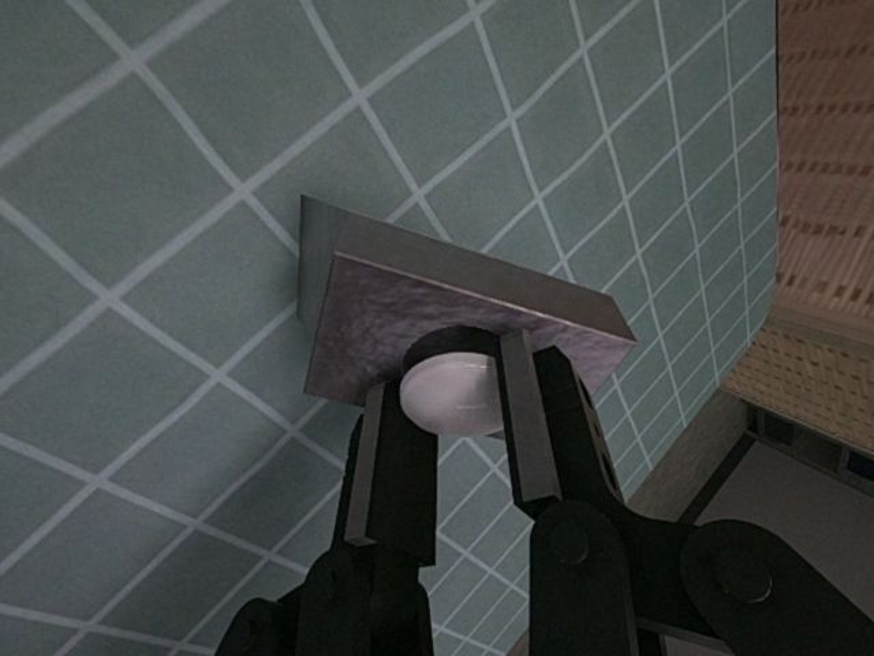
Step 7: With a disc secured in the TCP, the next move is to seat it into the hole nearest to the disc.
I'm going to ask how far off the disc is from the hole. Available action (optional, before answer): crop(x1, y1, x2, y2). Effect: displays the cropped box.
crop(370, 230, 570, 430)
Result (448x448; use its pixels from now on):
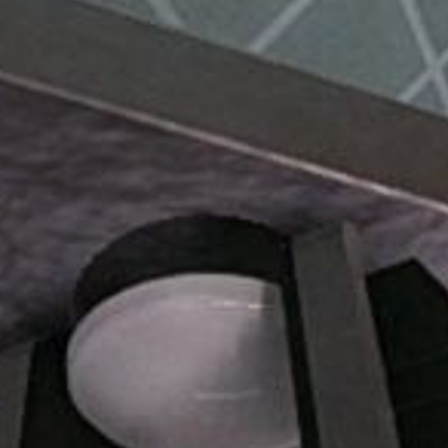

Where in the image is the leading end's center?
(206, 329)

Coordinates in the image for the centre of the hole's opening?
(201, 318)

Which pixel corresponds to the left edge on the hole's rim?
(70, 323)

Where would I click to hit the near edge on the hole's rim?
(196, 214)

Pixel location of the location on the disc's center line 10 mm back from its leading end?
(207, 405)

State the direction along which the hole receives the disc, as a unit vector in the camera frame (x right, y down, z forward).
[0.01, -0.62, 0.79]

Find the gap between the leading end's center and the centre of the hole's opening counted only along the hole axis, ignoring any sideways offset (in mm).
5 mm

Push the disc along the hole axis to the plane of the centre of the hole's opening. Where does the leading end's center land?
(205, 301)

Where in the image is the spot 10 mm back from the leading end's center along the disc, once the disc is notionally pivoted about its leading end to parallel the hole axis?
(210, 399)

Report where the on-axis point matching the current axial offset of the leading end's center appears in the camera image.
(203, 346)

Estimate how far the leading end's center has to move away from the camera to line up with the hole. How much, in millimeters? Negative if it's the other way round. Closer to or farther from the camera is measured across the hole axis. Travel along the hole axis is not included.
+3

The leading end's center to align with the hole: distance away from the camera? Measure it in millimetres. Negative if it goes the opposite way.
+3

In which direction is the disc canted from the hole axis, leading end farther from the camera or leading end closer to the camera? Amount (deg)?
closer, 6°

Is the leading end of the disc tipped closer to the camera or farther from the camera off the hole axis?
closer
